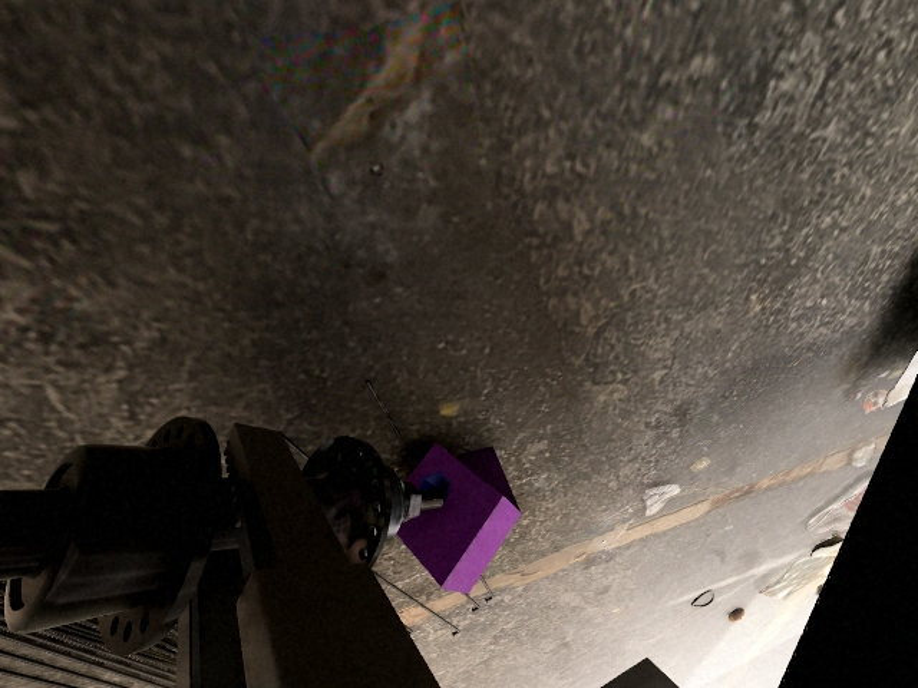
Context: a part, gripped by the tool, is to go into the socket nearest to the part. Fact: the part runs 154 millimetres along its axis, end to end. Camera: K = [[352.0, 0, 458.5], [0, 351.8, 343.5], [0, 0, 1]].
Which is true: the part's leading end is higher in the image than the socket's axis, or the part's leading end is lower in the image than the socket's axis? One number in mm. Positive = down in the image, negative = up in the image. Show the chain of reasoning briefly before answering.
Leading end at [437, 499], socket at [434, 489]
Gap along the axis ≈ 6.6 mm
Pushed straight in, it lands at [443, 503]
Its miss has a component of 14.9 px down in the image
Scale that way ≈ 2.32 px/mm
Offset = 14.9 / 2.32 = 6.4 mm
=> 6.4
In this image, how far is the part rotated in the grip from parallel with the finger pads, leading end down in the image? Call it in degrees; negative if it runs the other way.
0
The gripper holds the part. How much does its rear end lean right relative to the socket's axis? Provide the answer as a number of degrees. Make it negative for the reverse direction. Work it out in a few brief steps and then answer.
Leading end at [437, 499]
50 mm back along its center line: [346, 506]
If it were straight, that would be at [374, 458]
The difference has a component of 26.1 px left
At about 2.66 px/mm, that's 26.1 / 2.66 = 9.8 mm
Its rear end leans asin(9.8 / 50) = 11° that way, so its leading end points right
=> -11
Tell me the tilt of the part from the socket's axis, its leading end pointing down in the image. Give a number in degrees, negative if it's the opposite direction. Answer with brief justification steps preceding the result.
Leading end at [437, 499]
50 mm back along its center line: [346, 506]
If it were straight, that would be at [374, 458]
The difference has a component of 42.3 px down in the image
At about 3.21 px/mm, that's 42.3 / 3.21 = 13.2 mm
Its rear end leans asin(13.2 / 50) = 15° that way, so its leading end points up in the image
=> -15
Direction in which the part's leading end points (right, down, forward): [0.53, 0.30, 0.79]
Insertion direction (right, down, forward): [0.37, 0.59, 0.72]
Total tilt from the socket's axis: 19 degrees
